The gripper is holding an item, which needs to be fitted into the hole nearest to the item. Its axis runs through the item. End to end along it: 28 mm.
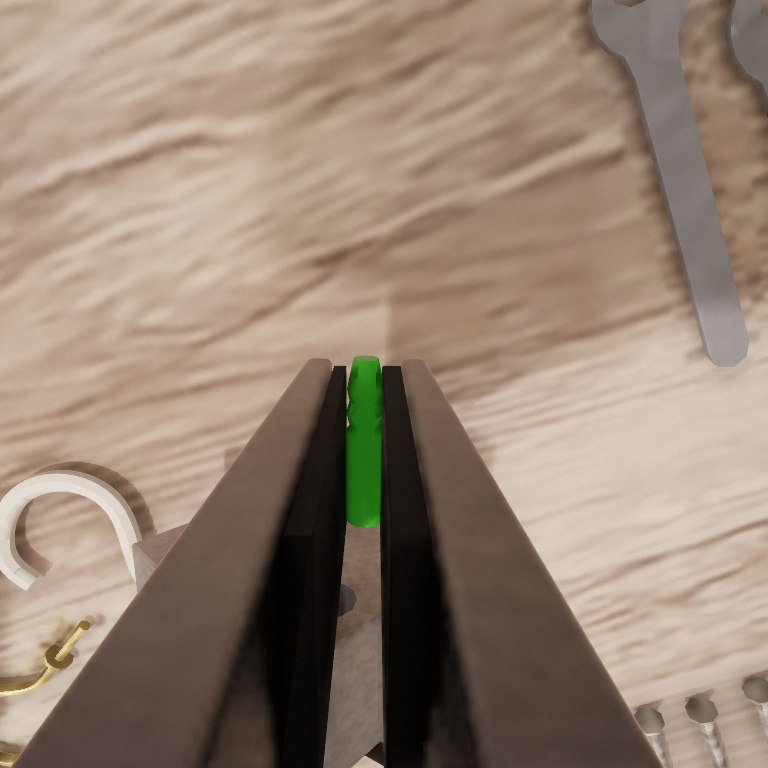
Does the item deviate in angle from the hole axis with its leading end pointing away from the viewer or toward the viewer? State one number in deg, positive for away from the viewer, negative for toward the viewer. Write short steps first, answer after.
If it were straight, the item would be seen about 61° from end-on
It's seen about 60° from end-on
Its tail end leans 61 - 60 = 1° toward the viewer, so its leading end points away from the viewer
So: +1

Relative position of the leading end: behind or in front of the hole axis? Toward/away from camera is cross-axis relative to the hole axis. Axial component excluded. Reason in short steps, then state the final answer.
Leading end at (365, 517), hole at (328, 599)
Gap along the axis ≈ 11.5 mm
Pushed straight in, it lands at (364, 576)
Its miss has a component of 22.4 px away from the viewer
Scale that way ≈ 3.67 px/mm
Offset = 22.4 / 3.67 = 6.1 mm
So: Behind

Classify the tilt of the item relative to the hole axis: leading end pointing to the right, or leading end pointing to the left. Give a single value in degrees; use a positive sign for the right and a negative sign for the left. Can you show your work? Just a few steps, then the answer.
Leading end at (365, 517)
20 mm back along its center line: (365, 406)
If it were straight, that would be at (366, 405)
The difference has a component of 0.7 px to the left
At about 6.22 px/mm, that's 0.7 / 6.22 = 0.1 mm
Its tail end leans asin(0.1 / 20) = 0° that way
So: 0

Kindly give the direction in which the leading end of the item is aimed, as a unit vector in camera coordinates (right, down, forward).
[-0.01, 0.96, 0.28]
